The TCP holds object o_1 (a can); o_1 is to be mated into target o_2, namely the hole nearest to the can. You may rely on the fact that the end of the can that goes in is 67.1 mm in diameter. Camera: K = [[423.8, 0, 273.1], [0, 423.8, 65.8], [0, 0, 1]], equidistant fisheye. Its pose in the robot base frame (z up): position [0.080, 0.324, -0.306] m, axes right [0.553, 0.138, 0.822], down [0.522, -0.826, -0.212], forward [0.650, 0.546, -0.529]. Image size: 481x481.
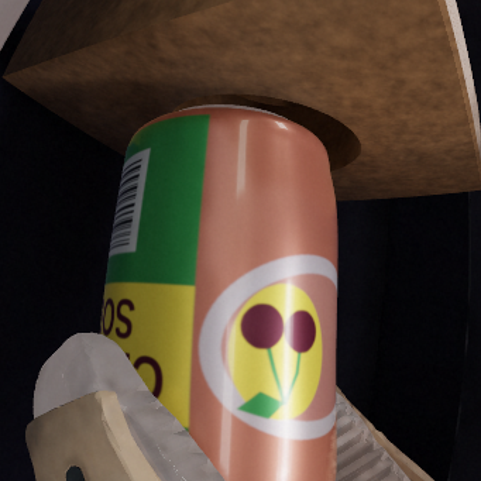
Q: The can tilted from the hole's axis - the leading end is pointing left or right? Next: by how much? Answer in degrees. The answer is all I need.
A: Left, 7°
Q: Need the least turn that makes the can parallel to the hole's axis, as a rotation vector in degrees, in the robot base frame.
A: [8, 0, -1]
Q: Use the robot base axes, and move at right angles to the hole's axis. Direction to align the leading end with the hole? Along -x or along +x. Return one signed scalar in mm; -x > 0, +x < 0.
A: -16
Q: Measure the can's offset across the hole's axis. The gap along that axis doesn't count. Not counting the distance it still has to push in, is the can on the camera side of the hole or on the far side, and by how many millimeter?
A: On the camera side, 11 mm.
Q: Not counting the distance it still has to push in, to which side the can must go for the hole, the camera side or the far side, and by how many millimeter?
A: To the far side, 11 mm.
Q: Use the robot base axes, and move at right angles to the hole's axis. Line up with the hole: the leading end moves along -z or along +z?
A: +z
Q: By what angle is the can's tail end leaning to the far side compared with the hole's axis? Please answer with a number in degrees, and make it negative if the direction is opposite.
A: -5
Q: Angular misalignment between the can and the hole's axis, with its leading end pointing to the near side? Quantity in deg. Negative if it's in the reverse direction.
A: -5
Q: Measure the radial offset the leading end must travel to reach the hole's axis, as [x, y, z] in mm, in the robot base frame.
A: [15.7, 0.0, 1.6]
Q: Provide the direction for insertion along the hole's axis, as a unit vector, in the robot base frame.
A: [0.00, 1.00, 0.00]
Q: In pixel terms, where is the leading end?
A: [230, 143]
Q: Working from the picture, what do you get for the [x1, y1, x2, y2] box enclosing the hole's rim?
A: [170, 93, 361, 175]
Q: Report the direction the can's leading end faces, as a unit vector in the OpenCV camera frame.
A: [0.01, -0.80, 0.60]
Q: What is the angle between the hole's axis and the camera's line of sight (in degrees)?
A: 67°
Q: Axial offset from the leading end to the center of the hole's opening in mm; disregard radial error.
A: 7 mm
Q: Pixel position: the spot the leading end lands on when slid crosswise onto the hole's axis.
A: [261, 160]
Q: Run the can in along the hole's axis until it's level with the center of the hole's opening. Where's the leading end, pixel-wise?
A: [234, 124]
